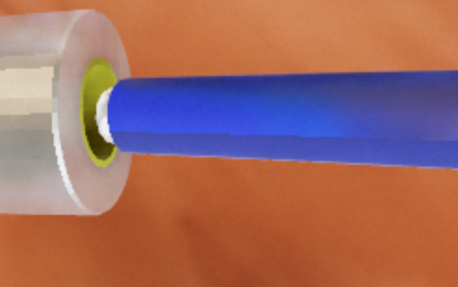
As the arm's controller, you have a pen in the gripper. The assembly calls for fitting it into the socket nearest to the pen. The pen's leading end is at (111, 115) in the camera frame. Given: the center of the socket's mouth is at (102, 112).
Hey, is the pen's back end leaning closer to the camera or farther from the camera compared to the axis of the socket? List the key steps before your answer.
If it were straight, the pen would be seen about 69° from end-on
It's seen about 55° from end-on
Its back end leans 69 - 55 = 14° closer to the camera, so its leading end points farther from the camera
Final answer: Closer

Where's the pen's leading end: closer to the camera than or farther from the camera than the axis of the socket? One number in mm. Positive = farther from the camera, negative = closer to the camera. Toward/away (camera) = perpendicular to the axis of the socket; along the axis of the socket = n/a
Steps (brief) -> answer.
Leading end at (111, 115), socket at (102, 112)
Gap along the axis ≈ 3.4 mm
Pushed straight in, it lands at (86, 115)
Its miss has a component of 16.1 px closer to the camera
Scale that way ≈ 2.94 px/mm
Offset = 16.1 / 2.94 = 5.5 mm
Final answer: -5.5

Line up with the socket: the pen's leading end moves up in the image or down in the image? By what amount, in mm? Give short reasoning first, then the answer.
Leading end at (111, 115), socket at (102, 112)
Gap along the axis ≈ 3.4 mm
Pushed straight in, it lands at (86, 115)
Its miss has a component of 3.2 px down in the image
Scale that way ≈ 7.55 px/mm
Offset = 3.2 / 7.55 = 0.4 mm
Final answer: Up, 0.4 mm

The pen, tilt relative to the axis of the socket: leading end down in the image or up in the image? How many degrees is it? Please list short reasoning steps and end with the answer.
Leading end at (111, 115)
30 mm back along its center line: (356, 120)
If it were straight, that would be at (361, 108)
The difference has a component of 10.8 px down in the image
At about 9.34 px/mm, that's 10.8 / 9.34 = 1.2 mm
Its back end leans asin(1.2 / 30) = 2° that way, so its leading end points up in the image
Final answer: Up, 2°

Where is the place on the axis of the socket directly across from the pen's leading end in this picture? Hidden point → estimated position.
(125, 111)
